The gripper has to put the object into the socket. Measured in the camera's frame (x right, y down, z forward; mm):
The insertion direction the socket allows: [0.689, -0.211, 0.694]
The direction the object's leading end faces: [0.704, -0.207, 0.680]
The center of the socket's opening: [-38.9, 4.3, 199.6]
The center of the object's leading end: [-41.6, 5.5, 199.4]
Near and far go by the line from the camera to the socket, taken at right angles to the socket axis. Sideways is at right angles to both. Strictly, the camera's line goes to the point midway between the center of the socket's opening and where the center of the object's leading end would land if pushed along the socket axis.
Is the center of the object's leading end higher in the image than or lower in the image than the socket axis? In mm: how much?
lower, 0.4 mm
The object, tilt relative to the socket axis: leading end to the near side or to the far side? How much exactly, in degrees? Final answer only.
near side, 1°
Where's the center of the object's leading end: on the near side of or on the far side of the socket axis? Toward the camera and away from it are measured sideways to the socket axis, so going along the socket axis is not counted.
far side
